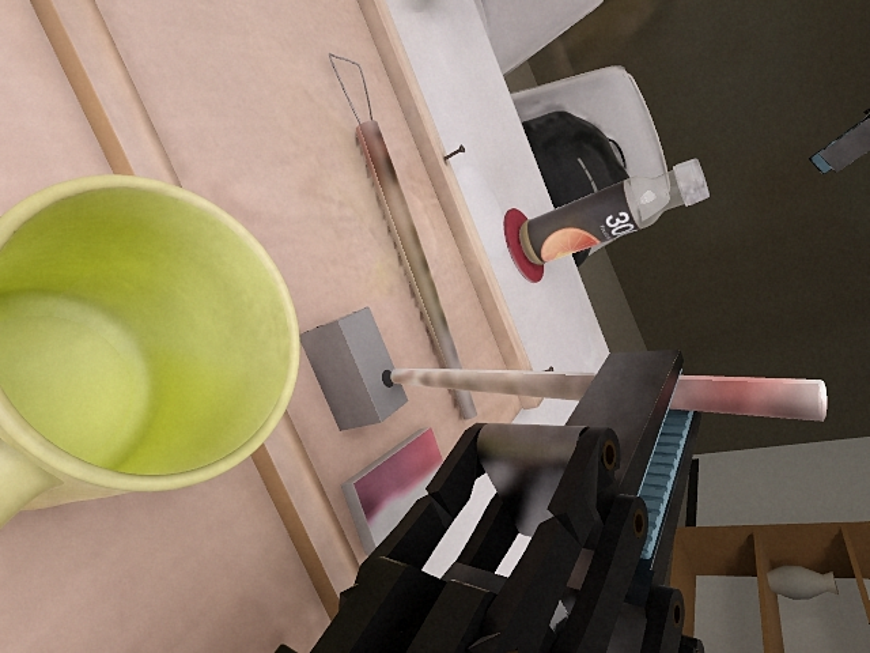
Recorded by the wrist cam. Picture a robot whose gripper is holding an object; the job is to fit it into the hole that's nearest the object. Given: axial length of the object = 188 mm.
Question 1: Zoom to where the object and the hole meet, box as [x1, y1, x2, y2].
[330, 310, 470, 450]
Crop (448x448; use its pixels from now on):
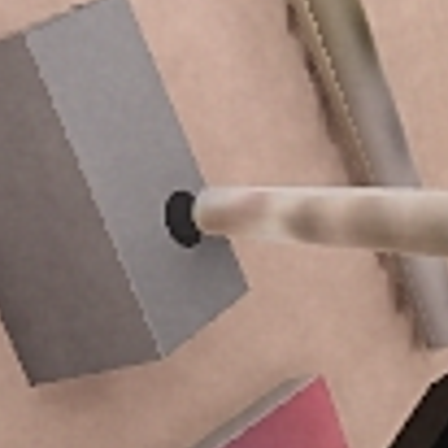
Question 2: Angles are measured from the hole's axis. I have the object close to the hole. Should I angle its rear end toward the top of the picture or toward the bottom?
Top
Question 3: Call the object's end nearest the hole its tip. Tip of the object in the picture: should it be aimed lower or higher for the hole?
lower
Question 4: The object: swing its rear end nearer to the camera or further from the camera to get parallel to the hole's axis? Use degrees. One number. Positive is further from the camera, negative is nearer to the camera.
14.6
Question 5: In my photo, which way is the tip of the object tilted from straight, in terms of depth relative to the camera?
Away from the camera
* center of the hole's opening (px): [185, 218]
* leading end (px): [213, 210]
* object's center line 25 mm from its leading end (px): [308, 216]
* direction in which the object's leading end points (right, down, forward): [-0.66, 0.04, 0.75]
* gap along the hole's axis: 6.9 mm
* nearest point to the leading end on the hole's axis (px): [214, 210]
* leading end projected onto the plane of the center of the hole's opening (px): [183, 218]
